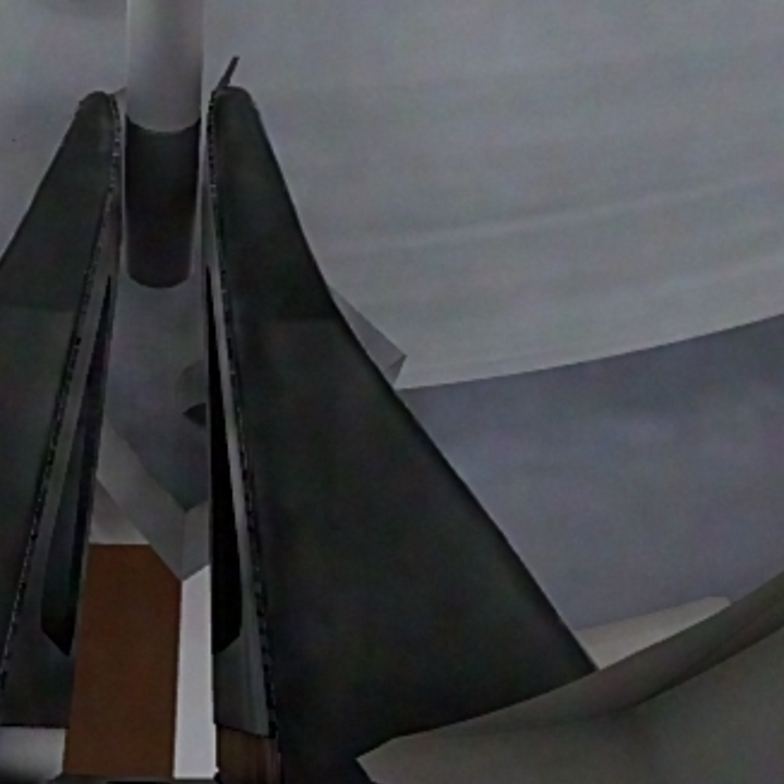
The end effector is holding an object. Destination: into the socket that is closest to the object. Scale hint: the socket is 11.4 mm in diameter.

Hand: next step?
Tilt the object's back end 14.8° closer to the camera, pivoting on its leading end. Move the object 7.9 mm right and 7.9 mm closer to the camera. Then guide it straight in.

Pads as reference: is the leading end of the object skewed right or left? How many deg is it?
Right, 0.1°

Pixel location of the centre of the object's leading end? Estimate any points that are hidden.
(159, 266)

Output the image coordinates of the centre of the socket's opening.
(216, 392)

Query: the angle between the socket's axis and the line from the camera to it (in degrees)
24.8°

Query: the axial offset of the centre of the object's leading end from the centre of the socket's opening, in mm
20.7 mm

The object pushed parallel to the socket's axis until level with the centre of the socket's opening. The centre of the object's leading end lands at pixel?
(160, 342)

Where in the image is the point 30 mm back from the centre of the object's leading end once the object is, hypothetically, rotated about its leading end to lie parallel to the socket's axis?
(157, 109)

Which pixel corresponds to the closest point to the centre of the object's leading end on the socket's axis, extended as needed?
(222, 322)

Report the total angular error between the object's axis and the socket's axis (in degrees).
14.8°
